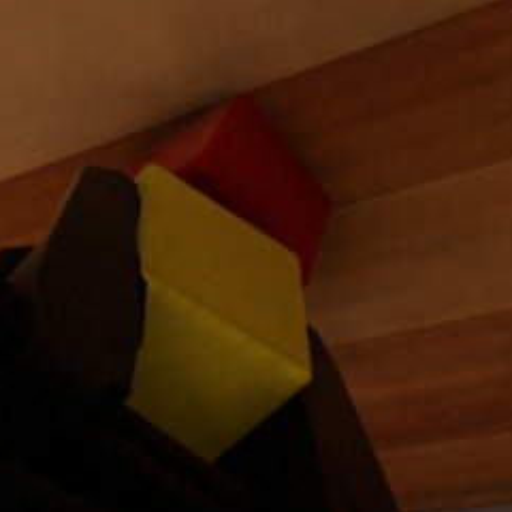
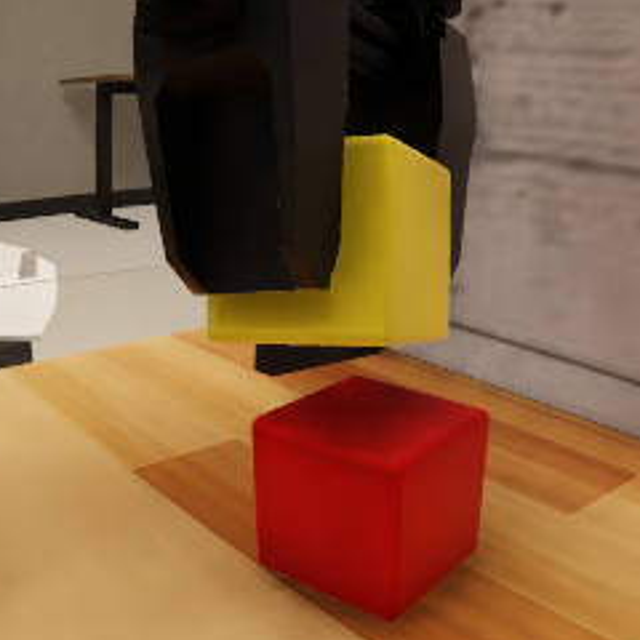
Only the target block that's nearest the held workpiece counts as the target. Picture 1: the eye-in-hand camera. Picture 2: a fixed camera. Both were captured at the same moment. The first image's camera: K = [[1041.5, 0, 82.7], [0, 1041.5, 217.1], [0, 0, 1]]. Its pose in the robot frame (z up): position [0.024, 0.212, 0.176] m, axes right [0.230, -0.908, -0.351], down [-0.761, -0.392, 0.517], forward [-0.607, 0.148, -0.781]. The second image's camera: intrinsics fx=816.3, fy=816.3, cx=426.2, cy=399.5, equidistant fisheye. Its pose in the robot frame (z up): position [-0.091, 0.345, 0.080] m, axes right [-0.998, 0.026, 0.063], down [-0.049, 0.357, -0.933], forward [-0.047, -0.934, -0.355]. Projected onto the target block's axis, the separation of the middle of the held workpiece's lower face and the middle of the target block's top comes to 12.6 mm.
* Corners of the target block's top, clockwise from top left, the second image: (247, 416), (355, 371), (493, 408), (399, 466)
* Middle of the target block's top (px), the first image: (192, 259)
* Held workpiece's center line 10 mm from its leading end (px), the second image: (334, 278)

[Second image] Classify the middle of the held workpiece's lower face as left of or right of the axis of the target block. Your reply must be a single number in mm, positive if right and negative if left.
-7

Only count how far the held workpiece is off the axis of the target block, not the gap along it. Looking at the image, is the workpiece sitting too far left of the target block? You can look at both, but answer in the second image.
Yes
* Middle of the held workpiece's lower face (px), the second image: (334, 341)

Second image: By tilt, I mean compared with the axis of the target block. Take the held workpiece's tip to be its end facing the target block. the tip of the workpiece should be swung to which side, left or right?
left
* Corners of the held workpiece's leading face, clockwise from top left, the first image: (150, 156), (301, 254), (189, 360), (46, 276)

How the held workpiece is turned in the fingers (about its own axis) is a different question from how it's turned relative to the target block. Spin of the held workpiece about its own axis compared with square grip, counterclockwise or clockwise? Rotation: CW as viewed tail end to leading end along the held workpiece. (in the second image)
Counterclockwise

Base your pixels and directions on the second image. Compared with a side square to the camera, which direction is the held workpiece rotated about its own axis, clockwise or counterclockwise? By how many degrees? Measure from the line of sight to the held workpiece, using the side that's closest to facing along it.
25° clockwise

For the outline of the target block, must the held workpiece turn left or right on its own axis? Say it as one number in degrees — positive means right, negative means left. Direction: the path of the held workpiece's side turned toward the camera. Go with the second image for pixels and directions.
-13
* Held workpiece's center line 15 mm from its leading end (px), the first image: (168, 325)
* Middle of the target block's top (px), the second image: (374, 412)
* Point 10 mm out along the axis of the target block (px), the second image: (376, 354)
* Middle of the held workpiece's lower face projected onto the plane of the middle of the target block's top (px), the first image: (191, 225)
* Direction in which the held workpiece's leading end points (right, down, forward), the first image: [0.10, -0.57, 0.82]
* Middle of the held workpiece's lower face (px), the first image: (171, 265)

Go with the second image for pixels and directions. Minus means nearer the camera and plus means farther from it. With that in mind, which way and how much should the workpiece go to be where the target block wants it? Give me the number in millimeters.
+2 mm

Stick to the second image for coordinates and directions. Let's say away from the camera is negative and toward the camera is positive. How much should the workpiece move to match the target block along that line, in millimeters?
-2 mm
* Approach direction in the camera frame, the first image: [0.35, -0.52, 0.78]

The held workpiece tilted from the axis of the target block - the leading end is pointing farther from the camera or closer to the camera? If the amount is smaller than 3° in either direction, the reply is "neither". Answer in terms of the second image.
Closer

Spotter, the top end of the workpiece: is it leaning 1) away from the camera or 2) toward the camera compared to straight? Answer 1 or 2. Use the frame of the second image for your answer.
1
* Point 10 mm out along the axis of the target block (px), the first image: (176, 291)
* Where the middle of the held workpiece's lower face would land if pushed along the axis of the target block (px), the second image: (332, 415)
